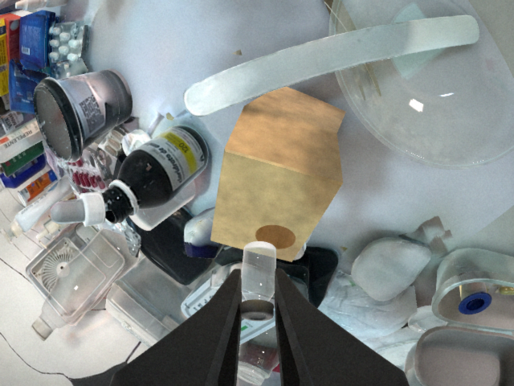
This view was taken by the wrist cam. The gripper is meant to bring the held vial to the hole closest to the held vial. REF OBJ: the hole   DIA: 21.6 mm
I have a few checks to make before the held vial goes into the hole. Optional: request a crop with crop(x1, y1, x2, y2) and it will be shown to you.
crop(200, 180, 350, 330)
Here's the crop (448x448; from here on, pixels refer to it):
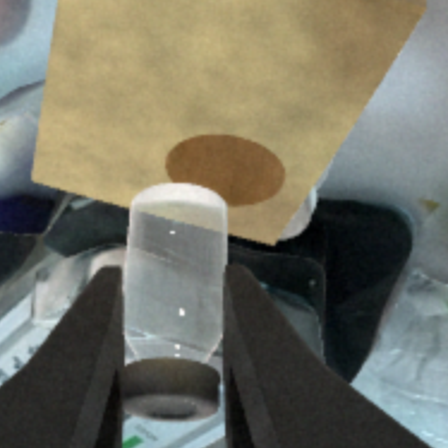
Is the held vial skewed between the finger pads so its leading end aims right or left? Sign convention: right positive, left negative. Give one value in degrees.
3
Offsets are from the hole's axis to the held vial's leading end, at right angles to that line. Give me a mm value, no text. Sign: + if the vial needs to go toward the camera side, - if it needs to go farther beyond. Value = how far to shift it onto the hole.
-4
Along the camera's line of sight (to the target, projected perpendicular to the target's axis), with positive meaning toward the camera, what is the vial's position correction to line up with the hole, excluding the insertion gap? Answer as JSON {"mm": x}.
{"mm": -4}
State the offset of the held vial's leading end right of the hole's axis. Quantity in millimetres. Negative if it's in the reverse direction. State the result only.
-7
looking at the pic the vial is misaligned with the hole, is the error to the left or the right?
to the left
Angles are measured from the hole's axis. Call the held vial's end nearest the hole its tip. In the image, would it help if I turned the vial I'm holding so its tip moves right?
Yes
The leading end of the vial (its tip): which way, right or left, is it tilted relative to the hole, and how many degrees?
Left, 7°
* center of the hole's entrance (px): (225, 172)
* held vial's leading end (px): (179, 210)
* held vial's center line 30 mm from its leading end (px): (170, 381)
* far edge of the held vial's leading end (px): (175, 235)
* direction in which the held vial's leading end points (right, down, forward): [0.05, -0.71, 0.71]
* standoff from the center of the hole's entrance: 12 mm
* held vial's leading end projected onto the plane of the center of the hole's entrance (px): (190, 153)
